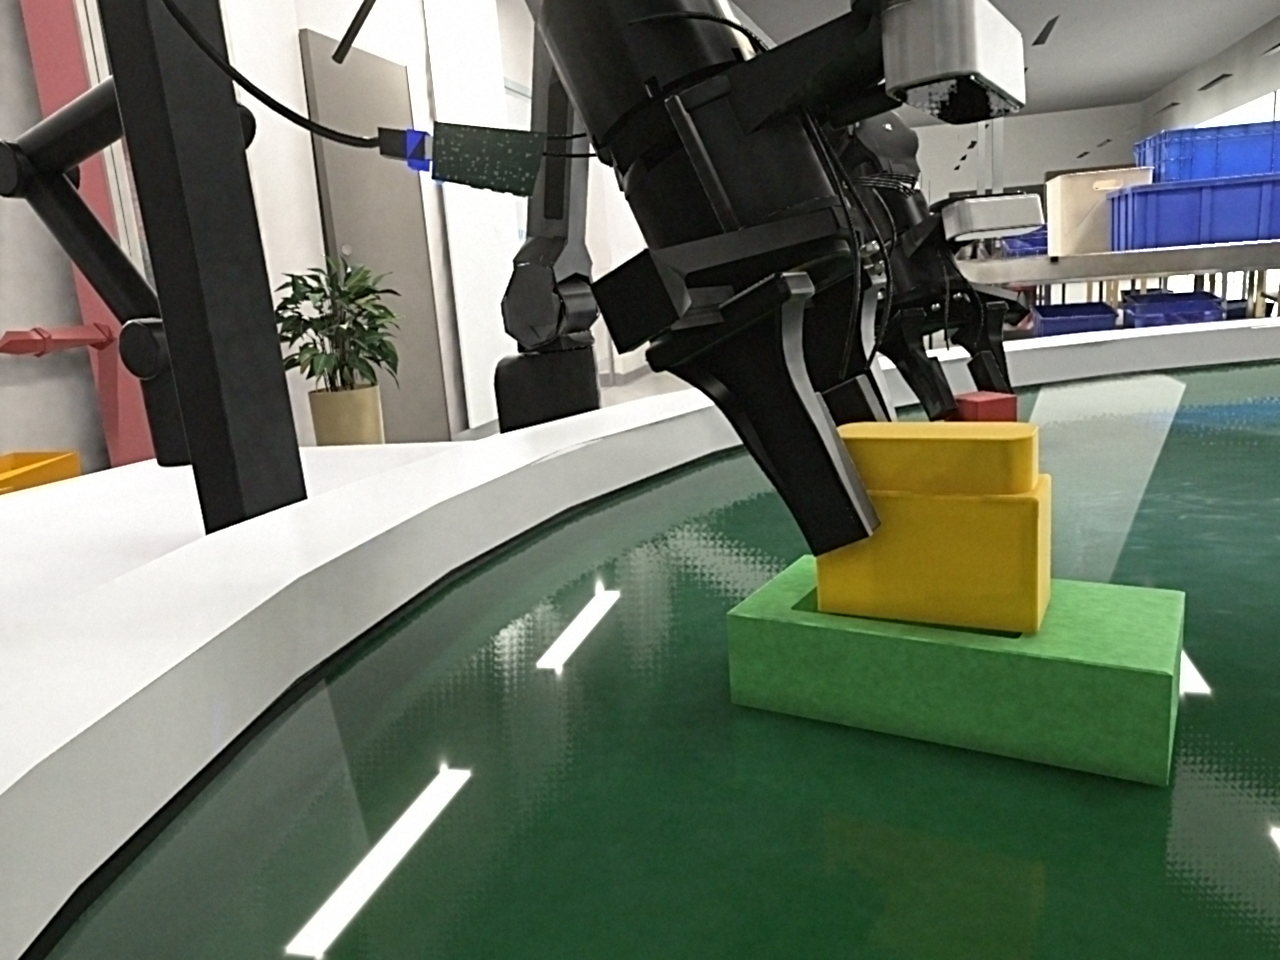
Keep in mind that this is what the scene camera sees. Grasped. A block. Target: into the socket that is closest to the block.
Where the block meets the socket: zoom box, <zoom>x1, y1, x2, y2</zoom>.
<zoom>690, 310, 1170, 790</zoom>
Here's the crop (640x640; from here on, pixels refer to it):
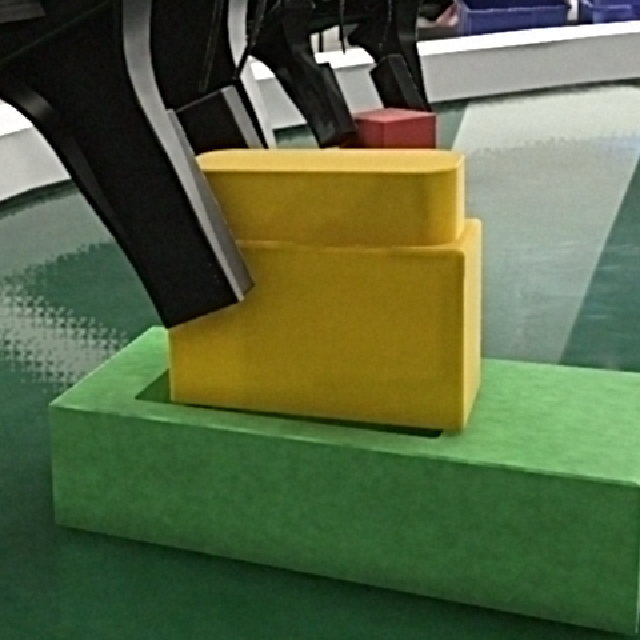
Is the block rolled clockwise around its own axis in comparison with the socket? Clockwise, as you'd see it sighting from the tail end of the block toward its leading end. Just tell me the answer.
No
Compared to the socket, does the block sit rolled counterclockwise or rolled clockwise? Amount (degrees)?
Counterclockwise, 2°
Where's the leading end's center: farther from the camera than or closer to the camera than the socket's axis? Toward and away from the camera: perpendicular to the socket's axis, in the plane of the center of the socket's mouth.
Closer
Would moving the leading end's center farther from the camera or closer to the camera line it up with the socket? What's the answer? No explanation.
Farther
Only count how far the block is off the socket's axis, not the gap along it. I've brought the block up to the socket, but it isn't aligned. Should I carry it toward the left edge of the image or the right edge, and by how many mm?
The left edge, 5.6 mm
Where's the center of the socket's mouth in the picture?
(298, 391)
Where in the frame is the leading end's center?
(323, 392)
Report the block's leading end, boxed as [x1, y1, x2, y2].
[169, 360, 480, 432]
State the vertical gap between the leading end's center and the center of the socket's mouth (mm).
0.5 mm
